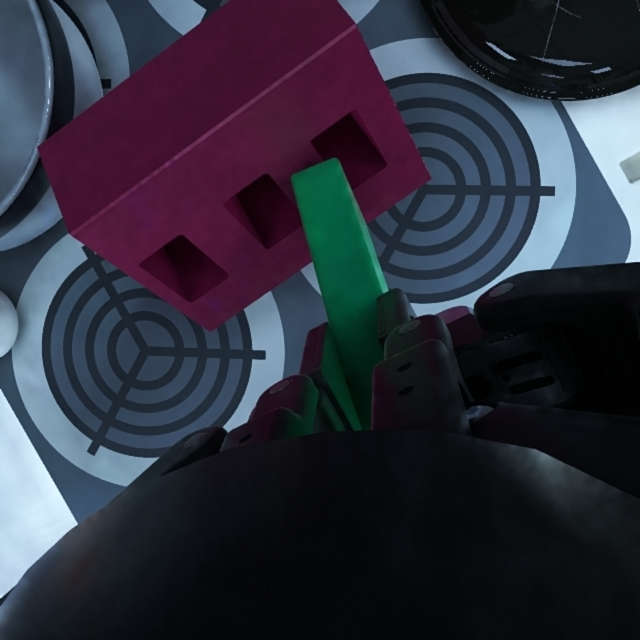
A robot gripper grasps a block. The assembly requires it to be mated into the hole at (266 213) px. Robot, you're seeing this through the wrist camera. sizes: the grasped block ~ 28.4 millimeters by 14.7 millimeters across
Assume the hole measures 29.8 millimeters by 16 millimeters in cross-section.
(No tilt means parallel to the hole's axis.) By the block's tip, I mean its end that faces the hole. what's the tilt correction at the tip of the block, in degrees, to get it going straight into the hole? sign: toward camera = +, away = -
+9°
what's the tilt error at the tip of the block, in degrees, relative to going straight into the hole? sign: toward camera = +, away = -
-9°
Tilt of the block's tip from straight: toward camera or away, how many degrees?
Away, 9°
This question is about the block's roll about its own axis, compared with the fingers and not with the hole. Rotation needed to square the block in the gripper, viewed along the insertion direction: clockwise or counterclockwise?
Counterclockwise
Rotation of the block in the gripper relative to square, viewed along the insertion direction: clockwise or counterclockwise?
Clockwise
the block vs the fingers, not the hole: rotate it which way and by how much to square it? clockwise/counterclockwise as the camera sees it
counterclockwise, 6°
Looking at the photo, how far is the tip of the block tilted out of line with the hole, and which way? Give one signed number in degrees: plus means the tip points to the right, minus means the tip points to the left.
11°
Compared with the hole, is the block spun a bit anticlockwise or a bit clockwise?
clockwise
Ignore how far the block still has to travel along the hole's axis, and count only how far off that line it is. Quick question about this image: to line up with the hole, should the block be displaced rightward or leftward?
It should be displaced leftward.
